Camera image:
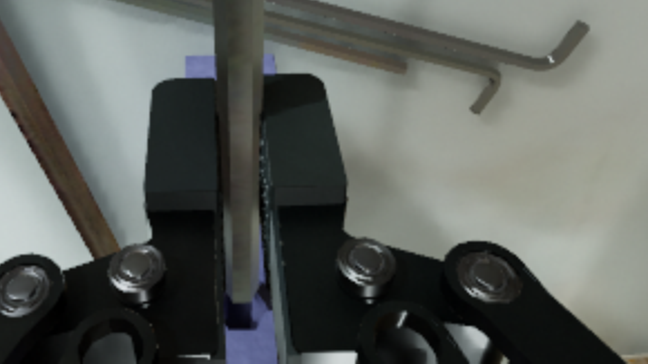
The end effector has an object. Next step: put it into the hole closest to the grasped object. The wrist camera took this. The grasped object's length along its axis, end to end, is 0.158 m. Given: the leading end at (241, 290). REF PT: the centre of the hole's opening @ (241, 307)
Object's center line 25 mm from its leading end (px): (240, 184)
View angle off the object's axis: 31°
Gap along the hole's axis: 0.4 cm
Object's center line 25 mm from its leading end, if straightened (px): (244, 173)
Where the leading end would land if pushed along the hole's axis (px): (240, 307)
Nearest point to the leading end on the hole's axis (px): (241, 290)

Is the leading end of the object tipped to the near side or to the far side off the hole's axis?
Far side

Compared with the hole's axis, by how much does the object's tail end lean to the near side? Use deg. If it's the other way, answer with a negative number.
4

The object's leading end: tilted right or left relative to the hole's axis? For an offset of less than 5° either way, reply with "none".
none

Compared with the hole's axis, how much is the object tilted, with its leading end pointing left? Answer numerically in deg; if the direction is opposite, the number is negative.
-1
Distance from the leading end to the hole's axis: 0.0 cm
